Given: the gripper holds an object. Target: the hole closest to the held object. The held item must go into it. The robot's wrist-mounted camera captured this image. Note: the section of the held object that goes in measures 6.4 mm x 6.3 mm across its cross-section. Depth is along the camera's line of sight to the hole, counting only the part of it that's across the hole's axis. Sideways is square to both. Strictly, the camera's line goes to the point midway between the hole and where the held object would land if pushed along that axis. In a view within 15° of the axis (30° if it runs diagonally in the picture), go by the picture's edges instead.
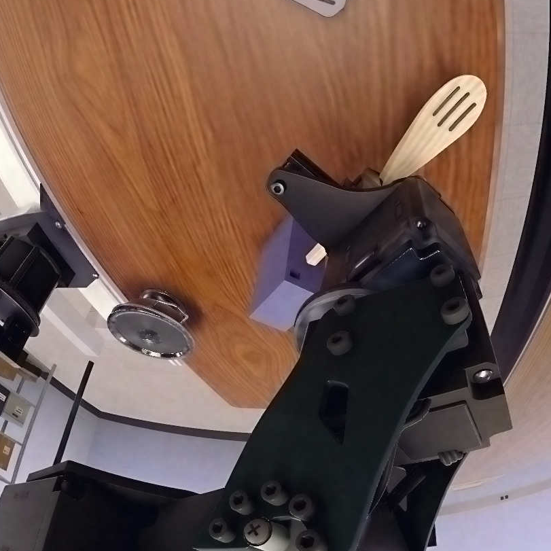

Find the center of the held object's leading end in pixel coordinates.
(310, 261)
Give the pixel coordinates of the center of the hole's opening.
(295, 273)
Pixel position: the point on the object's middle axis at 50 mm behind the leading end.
(362, 207)
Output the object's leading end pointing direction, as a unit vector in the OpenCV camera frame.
[-0.61, 0.68, 0.41]
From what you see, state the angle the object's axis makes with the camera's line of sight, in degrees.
57°
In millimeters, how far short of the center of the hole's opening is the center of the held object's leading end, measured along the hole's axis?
10 mm
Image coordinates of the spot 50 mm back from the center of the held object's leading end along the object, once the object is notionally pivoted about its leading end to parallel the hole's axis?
(360, 209)
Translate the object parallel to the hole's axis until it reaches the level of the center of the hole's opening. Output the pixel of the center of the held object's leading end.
(301, 269)
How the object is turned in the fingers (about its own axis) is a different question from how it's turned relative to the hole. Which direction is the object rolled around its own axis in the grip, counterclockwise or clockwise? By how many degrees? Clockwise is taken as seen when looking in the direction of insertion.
Unclear from this view: somewhere between 8° counterclockwise and 43° counterclockwise. I'd look again from closer, or from another side.
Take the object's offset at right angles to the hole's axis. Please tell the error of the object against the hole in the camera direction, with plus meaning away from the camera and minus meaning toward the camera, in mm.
+7 mm
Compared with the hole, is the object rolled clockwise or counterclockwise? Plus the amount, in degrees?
Unclear from this view: probably between 4° clockwise and 31° counterclockwise. A closer look or another angle would help.
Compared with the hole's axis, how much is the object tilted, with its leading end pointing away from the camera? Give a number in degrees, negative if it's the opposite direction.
-5
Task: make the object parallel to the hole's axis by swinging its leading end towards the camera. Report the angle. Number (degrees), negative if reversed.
-5
